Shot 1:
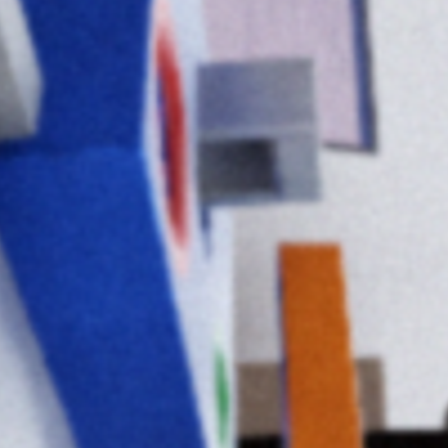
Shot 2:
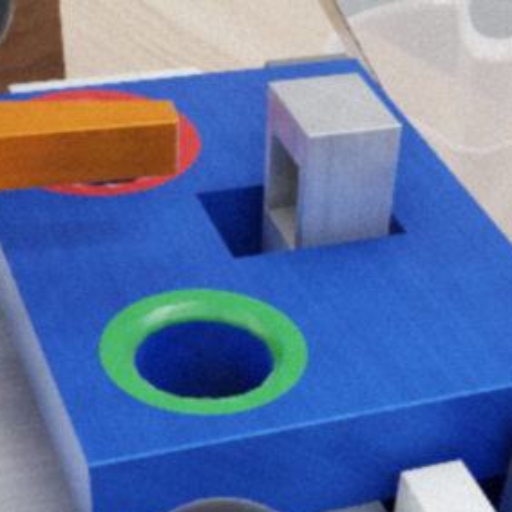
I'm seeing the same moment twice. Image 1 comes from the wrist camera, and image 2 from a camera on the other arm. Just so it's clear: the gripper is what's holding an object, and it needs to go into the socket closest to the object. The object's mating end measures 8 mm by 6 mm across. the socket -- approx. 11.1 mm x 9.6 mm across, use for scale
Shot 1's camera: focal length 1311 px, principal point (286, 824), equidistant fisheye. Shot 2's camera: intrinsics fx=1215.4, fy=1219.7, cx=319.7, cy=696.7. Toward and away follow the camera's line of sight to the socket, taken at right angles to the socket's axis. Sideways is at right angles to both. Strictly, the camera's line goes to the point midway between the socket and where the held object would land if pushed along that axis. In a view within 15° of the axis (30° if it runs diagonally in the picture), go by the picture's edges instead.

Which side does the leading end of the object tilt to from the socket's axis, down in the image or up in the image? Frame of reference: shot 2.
down

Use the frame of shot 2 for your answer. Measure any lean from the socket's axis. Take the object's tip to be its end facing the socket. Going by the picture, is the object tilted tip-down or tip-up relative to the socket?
tip-down

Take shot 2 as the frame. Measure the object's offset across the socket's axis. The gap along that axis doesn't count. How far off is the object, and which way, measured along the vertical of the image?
8 mm toward the top

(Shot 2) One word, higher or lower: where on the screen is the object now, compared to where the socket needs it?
higher

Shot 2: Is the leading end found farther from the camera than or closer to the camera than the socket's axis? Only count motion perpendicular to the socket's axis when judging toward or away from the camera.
closer

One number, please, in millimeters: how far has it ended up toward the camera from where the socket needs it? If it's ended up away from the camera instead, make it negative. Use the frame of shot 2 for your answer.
+5 mm

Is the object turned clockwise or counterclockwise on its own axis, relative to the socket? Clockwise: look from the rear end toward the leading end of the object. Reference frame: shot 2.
clockwise

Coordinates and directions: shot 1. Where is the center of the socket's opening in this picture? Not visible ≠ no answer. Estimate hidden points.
(231, 168)

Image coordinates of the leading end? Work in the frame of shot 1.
(308, 253)

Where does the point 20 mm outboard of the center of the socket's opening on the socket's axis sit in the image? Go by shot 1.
(231, 278)

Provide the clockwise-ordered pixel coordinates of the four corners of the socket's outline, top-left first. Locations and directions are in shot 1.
(184, 146), (271, 140), (275, 189), (193, 195)

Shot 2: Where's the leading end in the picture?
(175, 137)

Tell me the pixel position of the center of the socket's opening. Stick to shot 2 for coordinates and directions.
(284, 190)

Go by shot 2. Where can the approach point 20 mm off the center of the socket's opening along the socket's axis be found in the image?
(151, 208)

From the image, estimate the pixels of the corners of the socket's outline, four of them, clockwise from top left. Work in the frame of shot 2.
(274, 135), (298, 170), (294, 244), (271, 209)

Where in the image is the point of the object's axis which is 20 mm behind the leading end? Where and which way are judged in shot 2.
(27, 150)

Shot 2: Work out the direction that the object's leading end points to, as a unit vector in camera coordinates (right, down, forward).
[0.94, -0.20, 0.26]

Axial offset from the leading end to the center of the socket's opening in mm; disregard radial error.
16 mm

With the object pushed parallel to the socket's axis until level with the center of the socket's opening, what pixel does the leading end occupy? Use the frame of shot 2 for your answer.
(288, 124)

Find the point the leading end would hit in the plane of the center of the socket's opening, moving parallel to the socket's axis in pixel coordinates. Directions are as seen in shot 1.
(304, 165)

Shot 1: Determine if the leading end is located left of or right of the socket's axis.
right
